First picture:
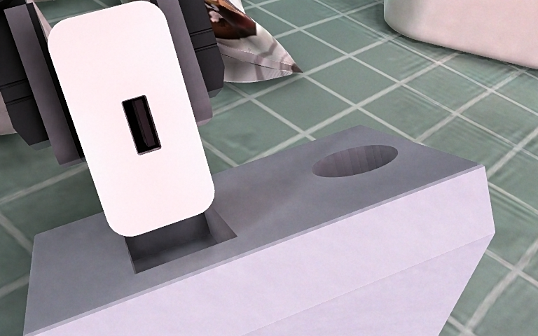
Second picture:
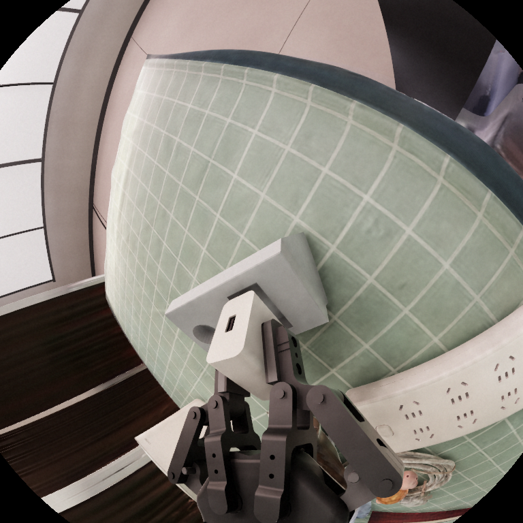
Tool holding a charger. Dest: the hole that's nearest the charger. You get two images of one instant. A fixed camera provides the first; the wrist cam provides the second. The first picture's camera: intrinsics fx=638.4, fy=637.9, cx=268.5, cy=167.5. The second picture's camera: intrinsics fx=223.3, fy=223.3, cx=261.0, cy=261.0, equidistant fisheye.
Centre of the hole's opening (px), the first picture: (170, 225)
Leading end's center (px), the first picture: (153, 198)
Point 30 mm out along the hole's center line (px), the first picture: (137, 122)
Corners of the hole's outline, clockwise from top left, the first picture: (116, 216), (197, 188), (237, 236), (134, 274)
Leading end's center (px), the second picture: (260, 319)
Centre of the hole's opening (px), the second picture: (261, 312)
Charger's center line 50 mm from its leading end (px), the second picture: (251, 382)
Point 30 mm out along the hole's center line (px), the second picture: (257, 344)
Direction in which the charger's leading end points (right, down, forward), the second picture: [0.10, -0.51, 0.85]
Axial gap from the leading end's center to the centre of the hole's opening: 9.6 mm
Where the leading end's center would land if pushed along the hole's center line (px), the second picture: (261, 309)
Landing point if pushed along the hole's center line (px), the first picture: (164, 230)
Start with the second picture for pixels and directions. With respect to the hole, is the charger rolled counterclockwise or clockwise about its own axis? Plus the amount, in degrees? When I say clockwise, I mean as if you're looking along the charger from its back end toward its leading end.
0°
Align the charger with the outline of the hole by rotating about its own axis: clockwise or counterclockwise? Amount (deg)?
0°
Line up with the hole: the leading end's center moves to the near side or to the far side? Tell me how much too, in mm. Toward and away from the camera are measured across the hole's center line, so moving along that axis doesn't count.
Far side, 3.2 mm
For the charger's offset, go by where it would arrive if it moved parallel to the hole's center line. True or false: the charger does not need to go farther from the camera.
False
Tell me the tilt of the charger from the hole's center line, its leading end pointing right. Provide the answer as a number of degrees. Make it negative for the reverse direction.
0
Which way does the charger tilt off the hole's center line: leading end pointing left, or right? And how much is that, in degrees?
0°
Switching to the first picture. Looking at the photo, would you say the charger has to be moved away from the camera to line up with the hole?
Yes
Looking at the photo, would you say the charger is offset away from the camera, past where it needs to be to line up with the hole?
No
